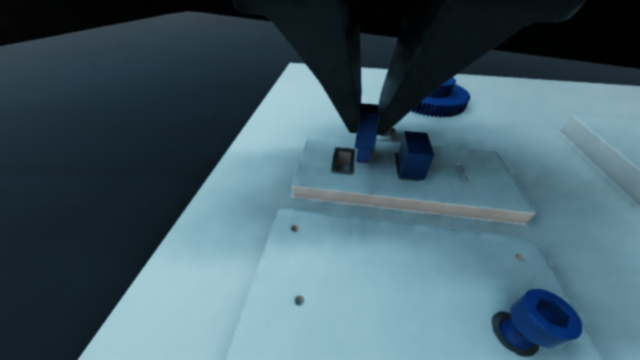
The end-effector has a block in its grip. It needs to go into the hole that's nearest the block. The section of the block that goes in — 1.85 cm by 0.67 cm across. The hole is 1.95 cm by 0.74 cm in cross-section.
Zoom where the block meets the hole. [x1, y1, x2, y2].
[300, 100, 410, 210]
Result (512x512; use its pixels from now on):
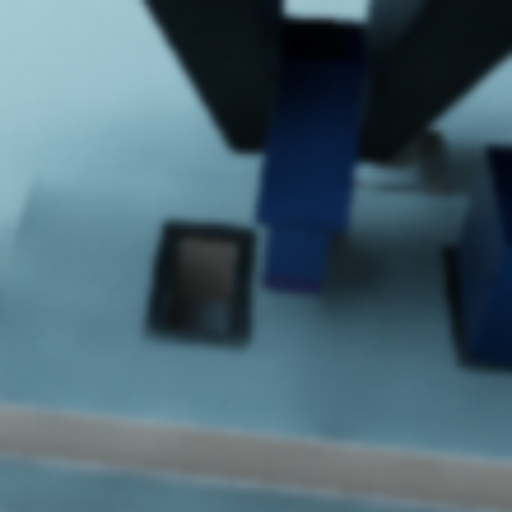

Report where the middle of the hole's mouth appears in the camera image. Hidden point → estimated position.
x=203, y=280

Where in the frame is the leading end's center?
x=294, y=245

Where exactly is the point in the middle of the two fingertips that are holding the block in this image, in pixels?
x=299, y=136

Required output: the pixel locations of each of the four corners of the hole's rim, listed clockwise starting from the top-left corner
x=179, y=231, x=237, y=237, x=229, y=334, x=165, y=327

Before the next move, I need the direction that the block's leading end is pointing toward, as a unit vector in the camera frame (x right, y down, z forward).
[0.00, 0.74, 0.67]

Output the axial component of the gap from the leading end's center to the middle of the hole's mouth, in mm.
6.6

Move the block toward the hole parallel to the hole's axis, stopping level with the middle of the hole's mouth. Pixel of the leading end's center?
x=287, y=289

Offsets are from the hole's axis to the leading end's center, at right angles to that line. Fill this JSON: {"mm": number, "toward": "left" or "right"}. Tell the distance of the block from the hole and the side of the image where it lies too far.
{"mm": 10.2, "toward": "right"}

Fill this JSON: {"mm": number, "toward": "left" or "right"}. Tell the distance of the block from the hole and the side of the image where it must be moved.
{"mm": 10.2, "toward": "left"}

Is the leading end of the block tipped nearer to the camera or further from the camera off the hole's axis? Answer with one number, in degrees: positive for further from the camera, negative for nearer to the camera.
0

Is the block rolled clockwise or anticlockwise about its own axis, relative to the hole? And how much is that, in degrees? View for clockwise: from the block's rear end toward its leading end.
2° clockwise

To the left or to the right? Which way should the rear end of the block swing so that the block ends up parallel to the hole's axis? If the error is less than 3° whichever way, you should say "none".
none
